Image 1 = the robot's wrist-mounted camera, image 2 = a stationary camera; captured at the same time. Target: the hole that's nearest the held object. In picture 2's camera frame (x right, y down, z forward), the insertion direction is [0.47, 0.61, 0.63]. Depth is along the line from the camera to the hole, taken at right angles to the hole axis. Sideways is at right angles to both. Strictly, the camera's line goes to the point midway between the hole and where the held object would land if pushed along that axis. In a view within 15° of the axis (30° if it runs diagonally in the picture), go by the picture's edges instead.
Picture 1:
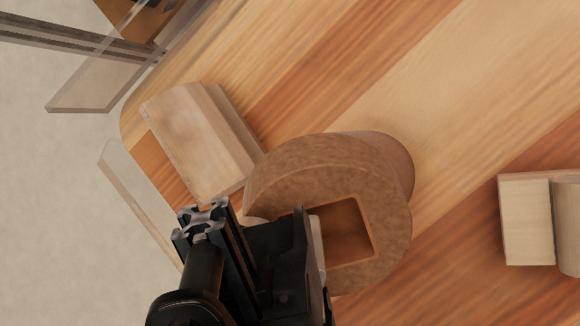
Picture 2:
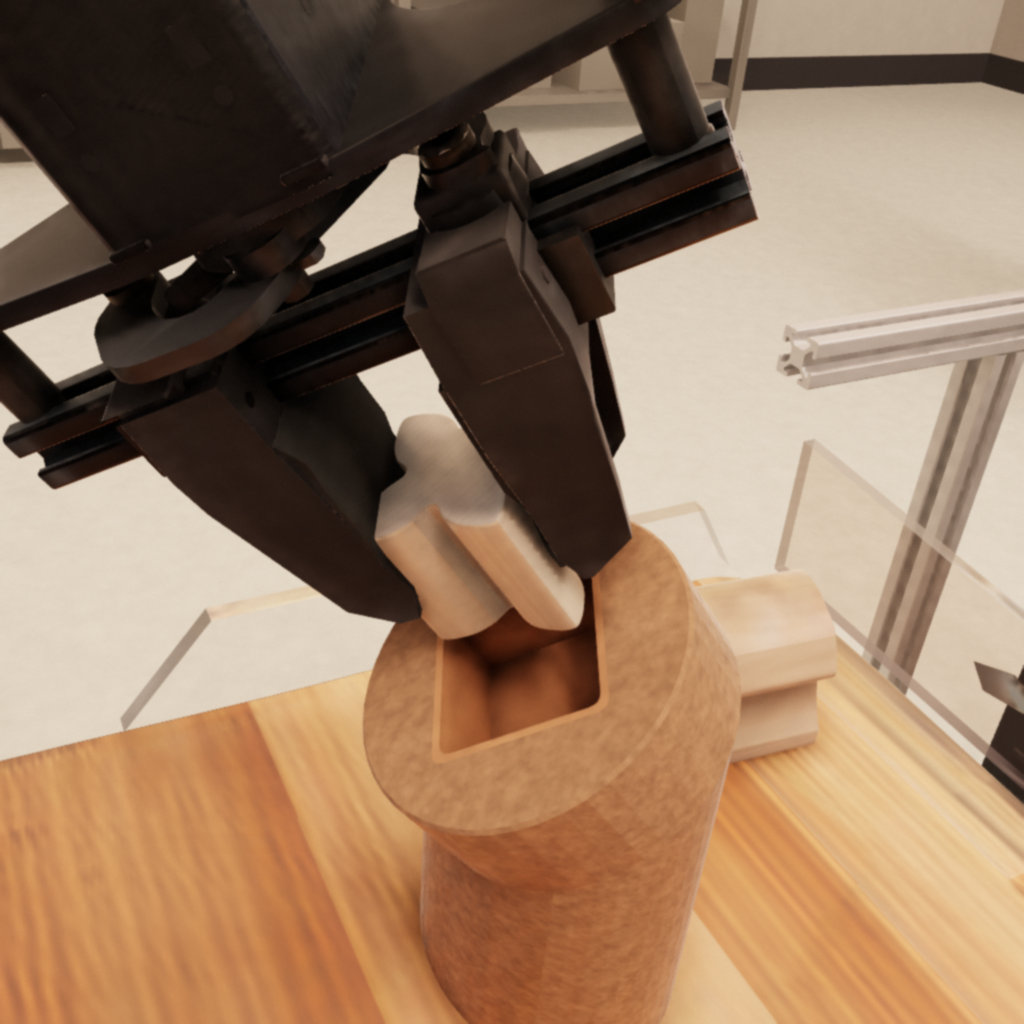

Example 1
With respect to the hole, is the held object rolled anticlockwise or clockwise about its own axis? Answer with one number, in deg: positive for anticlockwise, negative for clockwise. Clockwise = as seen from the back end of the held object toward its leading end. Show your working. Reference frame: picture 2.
Across its leading end, its midline runs from (459, 577) to (599, 561)
Matched to the hole, that would run from (455, 595) to (601, 542)
So it's rolled about 17° clockwise
Final answer: -17
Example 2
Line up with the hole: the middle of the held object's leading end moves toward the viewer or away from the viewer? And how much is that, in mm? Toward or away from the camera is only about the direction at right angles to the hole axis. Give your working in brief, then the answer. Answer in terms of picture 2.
Picture 2: leading end at (526, 569), hole at (516, 656)
Picture 1: leading end at (280, 246), hole at (326, 237)
Let g be the gap along the axis, d the offset away from picture 2's camera, and s the offset to the right in picture 2
s ≈ 9.4 mm
In picture 2 it looks 8.7 mm out along the axis: 0.71 g + 0.71 d - 0.03 s = 8.7
In picture 1 it looks -14.5 mm across the axis (right is positive): -0.78 d - 0.62 s = -14.5
Solving: g = 1.5 mm, d = 11.1 mm
Final answer: toward, 11.1 mm
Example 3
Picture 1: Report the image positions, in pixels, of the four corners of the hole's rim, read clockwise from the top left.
(275, 218), (354, 194), (375, 255), (301, 276)
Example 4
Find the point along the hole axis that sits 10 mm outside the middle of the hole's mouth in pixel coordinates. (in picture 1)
(330, 259)
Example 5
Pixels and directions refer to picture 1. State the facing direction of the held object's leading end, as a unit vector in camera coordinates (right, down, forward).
[-0.02, -0.51, 0.86]
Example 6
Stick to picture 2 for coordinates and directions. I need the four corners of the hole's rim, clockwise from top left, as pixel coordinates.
(442, 617), (589, 562), (604, 702), (439, 756)
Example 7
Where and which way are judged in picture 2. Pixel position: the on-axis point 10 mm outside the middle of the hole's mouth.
(482, 618)
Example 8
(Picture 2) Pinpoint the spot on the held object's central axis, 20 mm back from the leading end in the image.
(462, 485)
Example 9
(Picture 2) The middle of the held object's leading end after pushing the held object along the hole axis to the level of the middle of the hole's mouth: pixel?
(531, 575)
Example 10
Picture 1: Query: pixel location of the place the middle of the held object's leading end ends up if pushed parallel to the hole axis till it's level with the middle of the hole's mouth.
(280, 242)
